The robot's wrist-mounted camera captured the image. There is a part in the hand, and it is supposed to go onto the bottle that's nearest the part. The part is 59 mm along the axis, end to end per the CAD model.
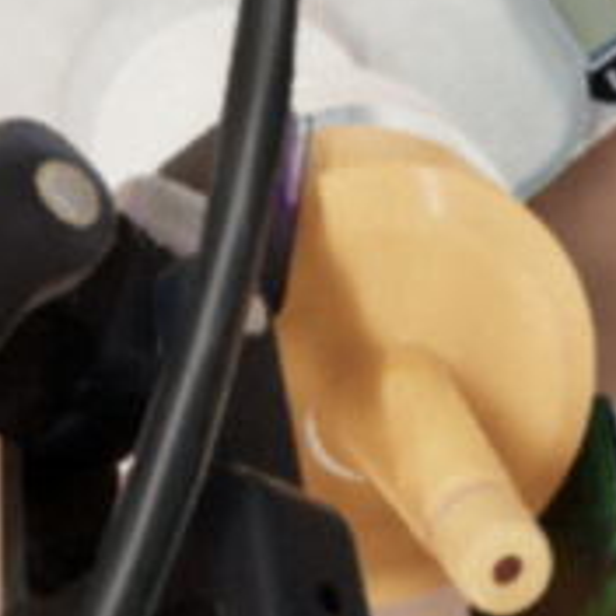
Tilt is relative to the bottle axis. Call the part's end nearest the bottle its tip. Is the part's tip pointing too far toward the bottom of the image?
No
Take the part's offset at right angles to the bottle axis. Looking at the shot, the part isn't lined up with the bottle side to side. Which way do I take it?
Right
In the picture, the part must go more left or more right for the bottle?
More right
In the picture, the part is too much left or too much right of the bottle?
Too much left
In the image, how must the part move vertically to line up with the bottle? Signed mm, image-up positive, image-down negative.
+4 mm
